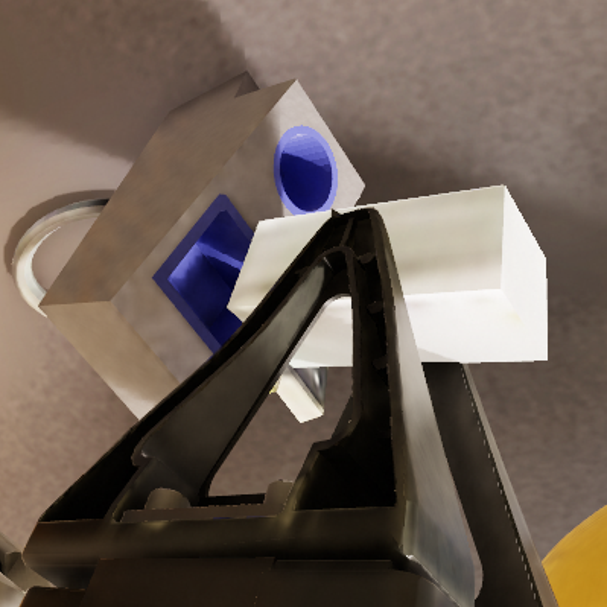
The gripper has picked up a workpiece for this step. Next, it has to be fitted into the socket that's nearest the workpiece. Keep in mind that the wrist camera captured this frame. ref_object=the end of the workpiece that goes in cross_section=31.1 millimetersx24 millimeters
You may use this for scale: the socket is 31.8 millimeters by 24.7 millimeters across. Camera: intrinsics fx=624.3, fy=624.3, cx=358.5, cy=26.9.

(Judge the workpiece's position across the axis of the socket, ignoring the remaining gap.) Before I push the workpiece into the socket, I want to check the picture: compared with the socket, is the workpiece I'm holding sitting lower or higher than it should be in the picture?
lower
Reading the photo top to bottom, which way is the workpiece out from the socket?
Toward the bottom
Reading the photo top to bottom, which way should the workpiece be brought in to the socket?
Toward the top
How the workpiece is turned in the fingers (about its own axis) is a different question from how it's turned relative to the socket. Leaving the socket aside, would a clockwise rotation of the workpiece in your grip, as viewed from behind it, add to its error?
No
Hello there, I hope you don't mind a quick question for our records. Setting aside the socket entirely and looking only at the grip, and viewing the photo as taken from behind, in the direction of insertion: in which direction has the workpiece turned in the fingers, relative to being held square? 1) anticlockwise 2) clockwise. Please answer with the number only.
1
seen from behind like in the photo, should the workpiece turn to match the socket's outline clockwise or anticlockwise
clockwise
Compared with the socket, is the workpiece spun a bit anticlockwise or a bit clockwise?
anticlockwise
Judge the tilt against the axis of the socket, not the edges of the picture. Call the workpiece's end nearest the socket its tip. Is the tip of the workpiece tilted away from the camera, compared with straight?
No
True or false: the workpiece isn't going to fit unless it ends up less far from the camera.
True
